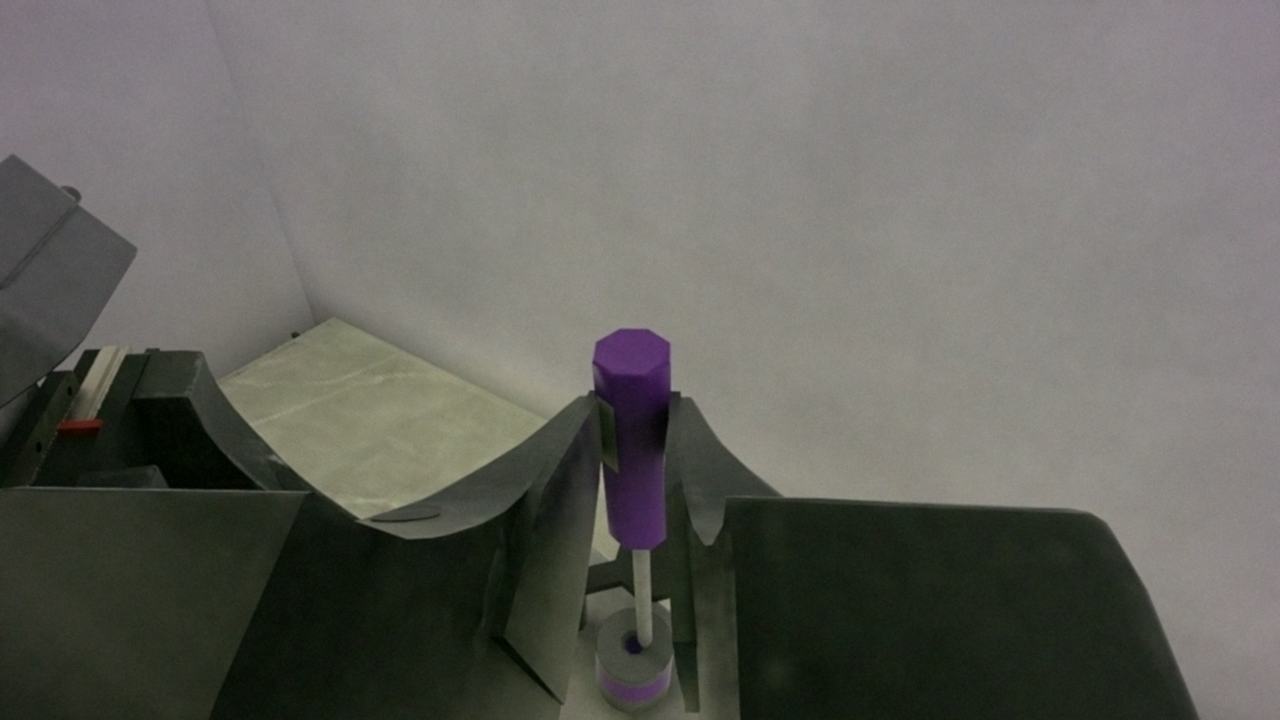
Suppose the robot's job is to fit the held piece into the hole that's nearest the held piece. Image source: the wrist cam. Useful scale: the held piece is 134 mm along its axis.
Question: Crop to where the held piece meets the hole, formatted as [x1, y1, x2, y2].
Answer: [600, 580, 700, 680]
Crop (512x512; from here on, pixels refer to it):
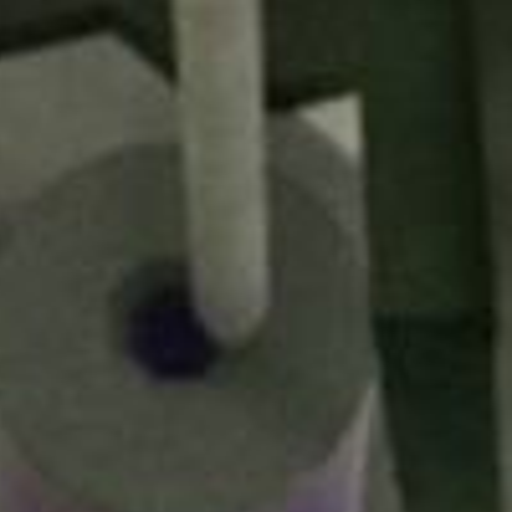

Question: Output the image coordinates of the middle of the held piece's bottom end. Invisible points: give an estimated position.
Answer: (231, 328)

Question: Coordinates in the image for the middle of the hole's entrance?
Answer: (178, 321)

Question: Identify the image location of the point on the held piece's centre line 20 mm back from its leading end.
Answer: (224, 181)

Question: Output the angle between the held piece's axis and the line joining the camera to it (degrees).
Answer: 25.9

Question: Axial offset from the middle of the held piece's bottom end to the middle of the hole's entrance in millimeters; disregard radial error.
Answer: 2.4 mm

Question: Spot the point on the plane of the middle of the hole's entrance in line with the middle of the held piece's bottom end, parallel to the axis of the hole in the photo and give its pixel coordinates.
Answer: (230, 346)

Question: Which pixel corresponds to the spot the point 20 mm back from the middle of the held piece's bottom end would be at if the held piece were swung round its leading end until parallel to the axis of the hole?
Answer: (242, 169)

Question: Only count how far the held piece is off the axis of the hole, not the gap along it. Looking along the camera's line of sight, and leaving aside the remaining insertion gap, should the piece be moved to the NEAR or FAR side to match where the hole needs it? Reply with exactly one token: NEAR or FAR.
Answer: FAR

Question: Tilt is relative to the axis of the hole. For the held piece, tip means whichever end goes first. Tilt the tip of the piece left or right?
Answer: Left

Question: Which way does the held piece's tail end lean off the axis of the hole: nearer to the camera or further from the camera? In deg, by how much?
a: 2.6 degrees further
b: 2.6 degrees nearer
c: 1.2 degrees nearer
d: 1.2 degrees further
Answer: b

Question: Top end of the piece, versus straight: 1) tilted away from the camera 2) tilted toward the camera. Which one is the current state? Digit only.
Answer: 2
